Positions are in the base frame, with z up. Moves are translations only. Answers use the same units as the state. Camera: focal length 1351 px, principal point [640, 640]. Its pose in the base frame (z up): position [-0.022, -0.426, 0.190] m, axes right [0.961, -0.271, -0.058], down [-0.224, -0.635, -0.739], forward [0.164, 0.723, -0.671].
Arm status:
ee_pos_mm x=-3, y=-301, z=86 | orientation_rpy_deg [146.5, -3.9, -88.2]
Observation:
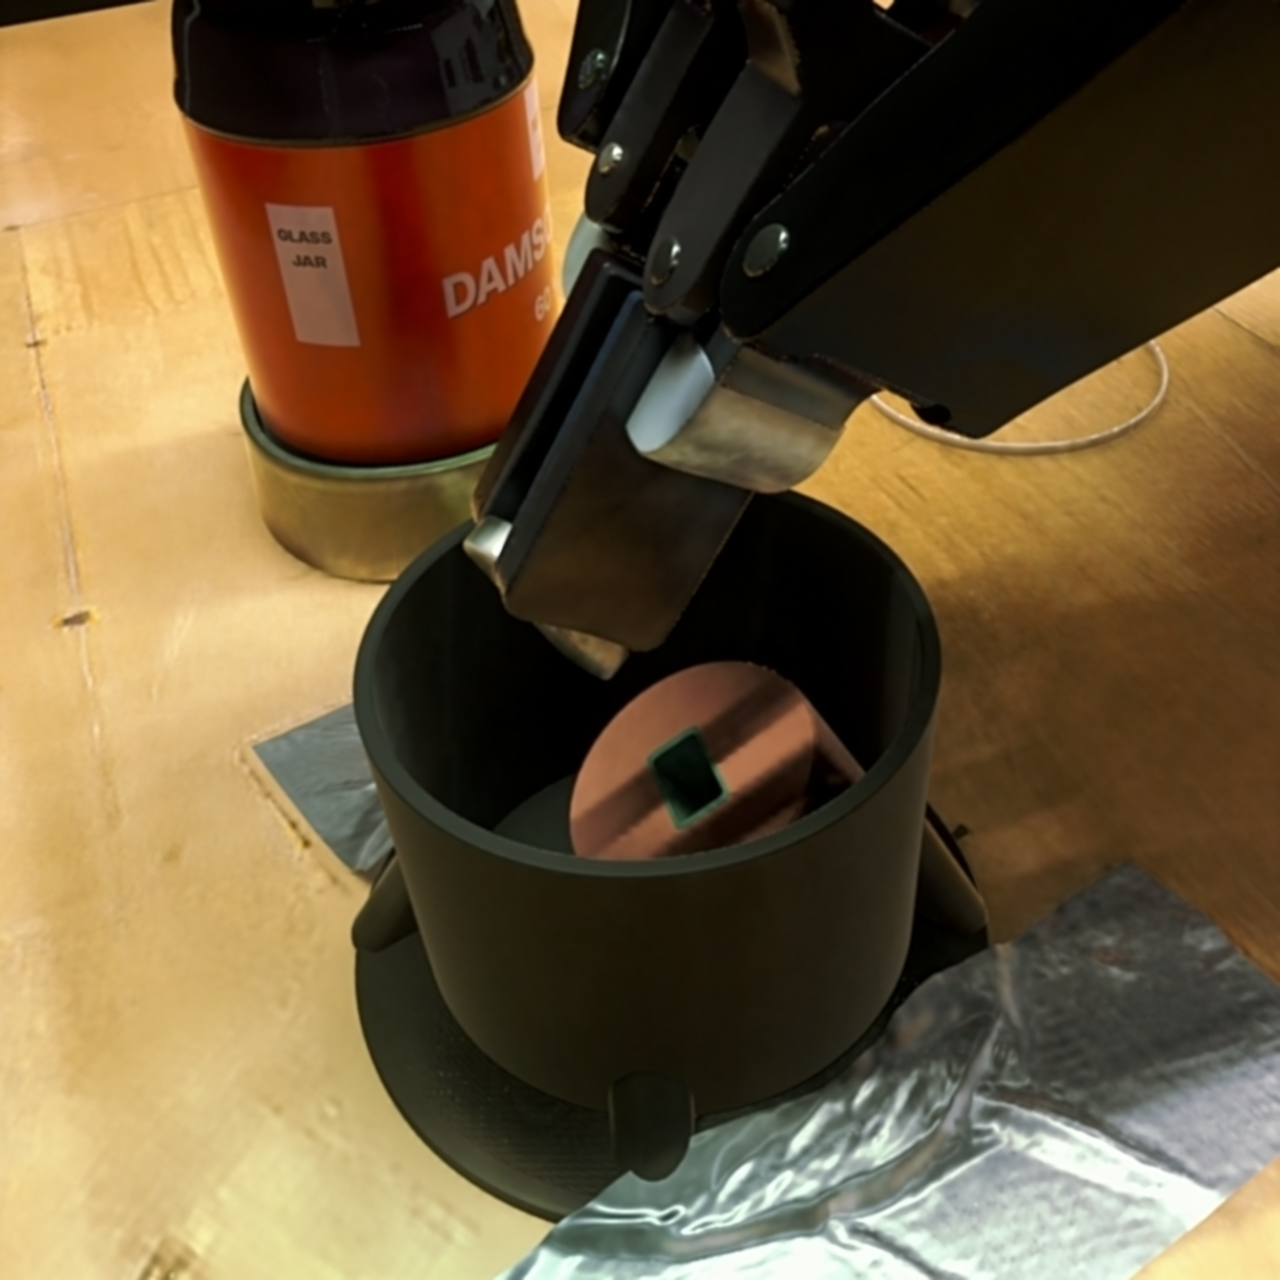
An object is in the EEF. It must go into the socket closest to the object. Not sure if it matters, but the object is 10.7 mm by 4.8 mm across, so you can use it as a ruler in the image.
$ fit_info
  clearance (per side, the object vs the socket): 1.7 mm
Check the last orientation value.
[146.5, -3.9, -88.2]

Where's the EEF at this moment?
x=-3, y=-301, z=86

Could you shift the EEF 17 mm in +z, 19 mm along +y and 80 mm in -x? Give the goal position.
x=-83, y=-282, z=103
